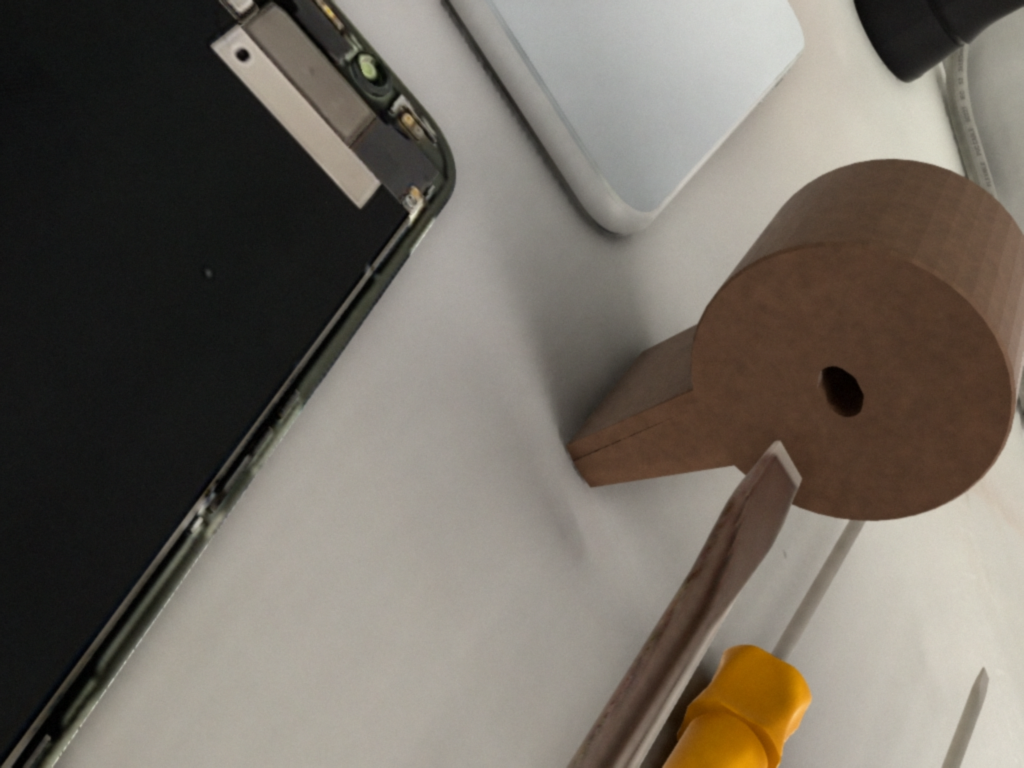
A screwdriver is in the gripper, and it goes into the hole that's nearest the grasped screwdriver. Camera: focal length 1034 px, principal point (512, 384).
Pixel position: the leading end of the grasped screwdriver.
(788, 460)

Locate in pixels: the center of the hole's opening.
(840, 391)

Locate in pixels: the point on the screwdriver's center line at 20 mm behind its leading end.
(715, 580)

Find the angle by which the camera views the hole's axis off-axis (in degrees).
31

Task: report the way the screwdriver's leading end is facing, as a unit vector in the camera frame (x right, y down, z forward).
[0.54, -0.58, 0.61]

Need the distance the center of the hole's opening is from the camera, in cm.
15.0 cm

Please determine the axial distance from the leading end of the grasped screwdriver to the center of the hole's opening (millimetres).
27

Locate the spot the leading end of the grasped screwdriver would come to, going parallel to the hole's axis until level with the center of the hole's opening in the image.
(839, 354)

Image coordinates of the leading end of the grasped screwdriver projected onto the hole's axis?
(790, 502)

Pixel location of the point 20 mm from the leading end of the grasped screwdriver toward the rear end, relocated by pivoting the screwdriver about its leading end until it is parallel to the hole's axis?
(737, 564)

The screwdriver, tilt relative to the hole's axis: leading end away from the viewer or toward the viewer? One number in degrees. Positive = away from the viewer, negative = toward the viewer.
-11

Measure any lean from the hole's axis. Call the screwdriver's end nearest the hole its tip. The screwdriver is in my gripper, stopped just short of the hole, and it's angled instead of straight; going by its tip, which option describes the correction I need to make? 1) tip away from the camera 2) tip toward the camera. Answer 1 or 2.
1

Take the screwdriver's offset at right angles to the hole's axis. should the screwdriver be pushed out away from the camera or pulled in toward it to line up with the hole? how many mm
pushed out away from the camera, 5 mm

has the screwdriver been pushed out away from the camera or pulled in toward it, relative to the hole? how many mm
pulled in toward the camera, 5 mm

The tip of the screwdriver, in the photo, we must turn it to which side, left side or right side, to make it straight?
left

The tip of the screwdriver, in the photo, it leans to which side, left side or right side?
right
